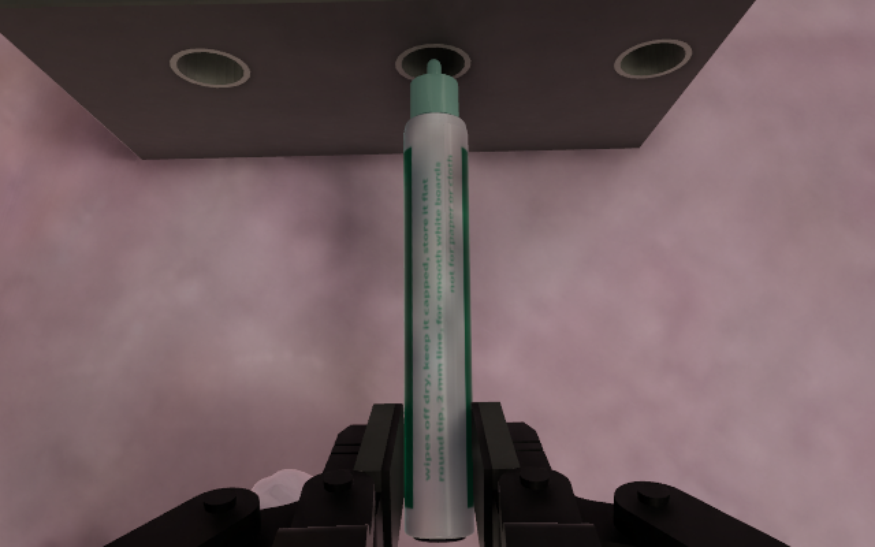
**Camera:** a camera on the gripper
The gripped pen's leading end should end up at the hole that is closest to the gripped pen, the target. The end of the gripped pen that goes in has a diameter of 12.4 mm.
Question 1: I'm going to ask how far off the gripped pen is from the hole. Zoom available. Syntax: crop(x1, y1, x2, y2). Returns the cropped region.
crop(340, 0, 560, 220)
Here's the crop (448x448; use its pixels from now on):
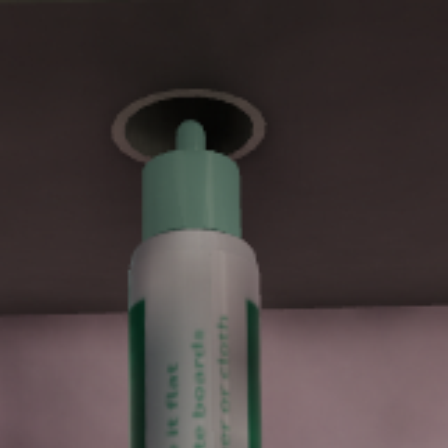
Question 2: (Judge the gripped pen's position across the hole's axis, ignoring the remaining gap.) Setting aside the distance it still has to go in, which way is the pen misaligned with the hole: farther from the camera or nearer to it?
Nearer
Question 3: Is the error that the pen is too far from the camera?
No
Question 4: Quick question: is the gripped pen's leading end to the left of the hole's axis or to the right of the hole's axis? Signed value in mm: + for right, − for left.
0.3
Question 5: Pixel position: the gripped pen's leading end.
[190, 122]
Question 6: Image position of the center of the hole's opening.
[188, 131]
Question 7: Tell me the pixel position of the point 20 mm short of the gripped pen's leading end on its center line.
[191, 265]
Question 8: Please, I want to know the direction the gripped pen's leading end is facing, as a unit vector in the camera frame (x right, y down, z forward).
[-0.01, -0.98, 0.22]
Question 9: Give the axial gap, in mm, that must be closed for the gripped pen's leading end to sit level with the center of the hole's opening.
0.4 mm
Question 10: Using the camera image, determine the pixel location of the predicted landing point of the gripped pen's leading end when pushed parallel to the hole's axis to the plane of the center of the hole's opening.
[190, 119]
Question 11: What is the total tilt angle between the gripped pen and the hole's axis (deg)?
1
